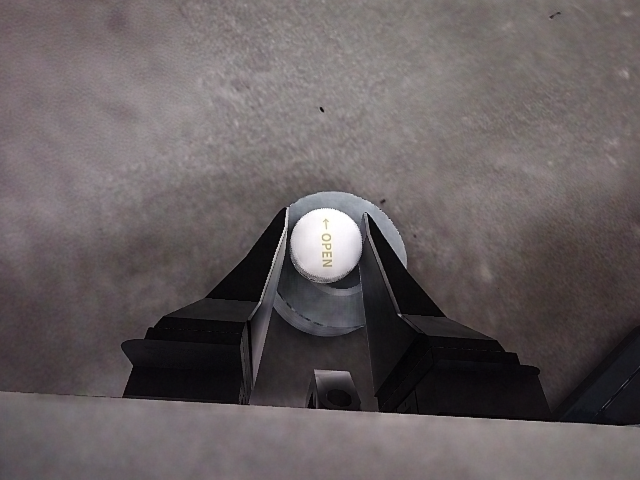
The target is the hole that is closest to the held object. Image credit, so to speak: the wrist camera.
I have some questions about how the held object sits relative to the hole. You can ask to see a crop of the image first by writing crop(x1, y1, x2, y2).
crop(200, 160, 390, 350)
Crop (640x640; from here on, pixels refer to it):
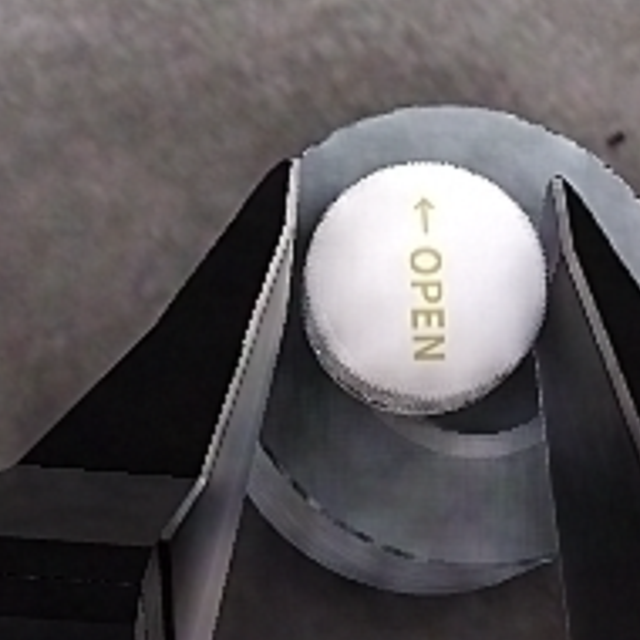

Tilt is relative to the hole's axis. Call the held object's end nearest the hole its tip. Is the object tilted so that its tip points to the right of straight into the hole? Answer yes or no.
yes

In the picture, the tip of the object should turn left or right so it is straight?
left

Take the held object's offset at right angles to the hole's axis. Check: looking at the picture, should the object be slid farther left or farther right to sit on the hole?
Farther right

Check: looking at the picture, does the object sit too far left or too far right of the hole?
Too far left

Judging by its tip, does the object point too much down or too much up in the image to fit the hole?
up

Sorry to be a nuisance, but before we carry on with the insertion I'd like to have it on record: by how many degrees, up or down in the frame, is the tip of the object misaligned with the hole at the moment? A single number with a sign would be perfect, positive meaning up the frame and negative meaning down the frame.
+7.7°

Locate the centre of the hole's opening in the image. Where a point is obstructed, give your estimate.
[469, 320]

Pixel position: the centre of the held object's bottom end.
[415, 302]

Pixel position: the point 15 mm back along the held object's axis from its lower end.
[429, 278]

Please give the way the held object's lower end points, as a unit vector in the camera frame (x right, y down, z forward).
[-0.10, 0.22, 0.97]

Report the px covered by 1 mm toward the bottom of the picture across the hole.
6.9

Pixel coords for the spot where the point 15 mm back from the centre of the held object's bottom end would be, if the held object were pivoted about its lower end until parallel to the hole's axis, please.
[440, 262]

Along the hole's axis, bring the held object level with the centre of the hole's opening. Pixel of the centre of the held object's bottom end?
[407, 315]
